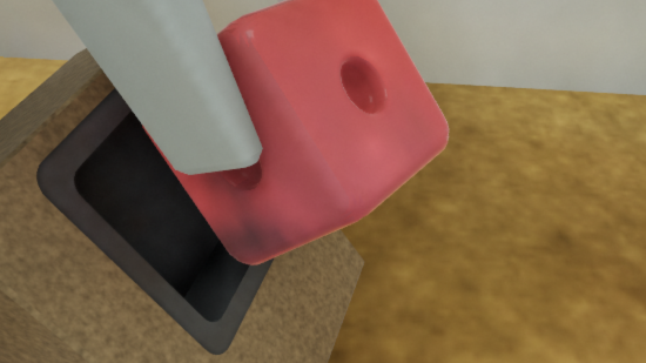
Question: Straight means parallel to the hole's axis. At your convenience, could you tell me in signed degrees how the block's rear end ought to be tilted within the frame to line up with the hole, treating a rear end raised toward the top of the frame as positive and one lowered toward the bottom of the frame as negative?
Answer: -7°
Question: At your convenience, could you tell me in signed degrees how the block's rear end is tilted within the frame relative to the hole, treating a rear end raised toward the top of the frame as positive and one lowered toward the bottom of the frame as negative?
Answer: +7°
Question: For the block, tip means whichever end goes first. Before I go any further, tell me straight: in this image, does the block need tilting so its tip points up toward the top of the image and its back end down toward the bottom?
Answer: Yes
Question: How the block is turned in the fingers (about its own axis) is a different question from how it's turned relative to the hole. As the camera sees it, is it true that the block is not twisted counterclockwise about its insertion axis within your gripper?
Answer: Yes
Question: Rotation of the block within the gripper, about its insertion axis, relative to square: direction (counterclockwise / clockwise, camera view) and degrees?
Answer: clockwise, 2°
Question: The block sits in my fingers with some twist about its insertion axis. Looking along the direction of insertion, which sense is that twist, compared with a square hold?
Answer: Clockwise
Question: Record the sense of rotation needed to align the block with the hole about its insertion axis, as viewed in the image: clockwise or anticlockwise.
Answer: anticlockwise
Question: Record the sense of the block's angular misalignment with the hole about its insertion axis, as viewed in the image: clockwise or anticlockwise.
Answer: clockwise
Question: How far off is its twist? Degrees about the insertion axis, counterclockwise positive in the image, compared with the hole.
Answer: -18
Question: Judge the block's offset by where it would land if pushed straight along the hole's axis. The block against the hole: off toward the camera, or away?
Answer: away
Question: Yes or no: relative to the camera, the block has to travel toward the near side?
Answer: Yes
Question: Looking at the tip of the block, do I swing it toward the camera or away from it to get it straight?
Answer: Toward
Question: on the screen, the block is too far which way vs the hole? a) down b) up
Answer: b
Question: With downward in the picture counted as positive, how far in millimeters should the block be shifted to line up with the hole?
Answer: +3.0 mm
